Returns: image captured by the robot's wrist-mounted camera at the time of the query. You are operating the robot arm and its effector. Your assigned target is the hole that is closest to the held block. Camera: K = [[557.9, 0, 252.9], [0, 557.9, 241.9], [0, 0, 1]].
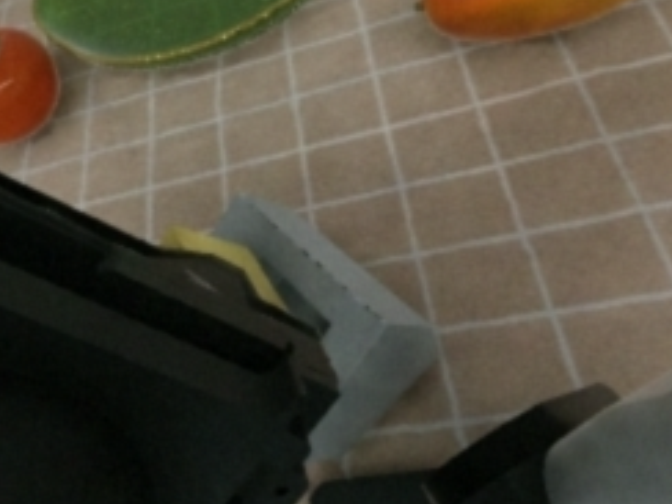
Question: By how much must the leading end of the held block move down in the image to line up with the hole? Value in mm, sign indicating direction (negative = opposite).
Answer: 5.5
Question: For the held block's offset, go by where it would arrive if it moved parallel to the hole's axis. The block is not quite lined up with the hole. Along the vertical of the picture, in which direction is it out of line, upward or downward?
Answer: Upward
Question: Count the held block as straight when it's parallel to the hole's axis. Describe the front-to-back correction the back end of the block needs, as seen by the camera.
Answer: Leaning toward the camera
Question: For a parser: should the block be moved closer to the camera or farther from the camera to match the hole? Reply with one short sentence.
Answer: It should be moved closer to the camera.
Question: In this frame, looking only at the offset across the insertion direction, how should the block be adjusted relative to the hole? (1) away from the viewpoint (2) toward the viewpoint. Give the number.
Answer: 2
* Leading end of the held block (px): x=239, y=314
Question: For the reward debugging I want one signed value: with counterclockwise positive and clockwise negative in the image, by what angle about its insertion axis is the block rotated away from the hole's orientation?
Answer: -3°
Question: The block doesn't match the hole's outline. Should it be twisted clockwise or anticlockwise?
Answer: anticlockwise
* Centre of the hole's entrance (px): x=267, y=331
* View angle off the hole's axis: 37 degrees
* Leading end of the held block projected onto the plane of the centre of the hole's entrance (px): x=262, y=315
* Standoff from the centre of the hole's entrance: 13.2 mm
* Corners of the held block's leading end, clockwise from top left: x=247, y=247, x=290, y=309, x=231, y=387, x=197, y=318
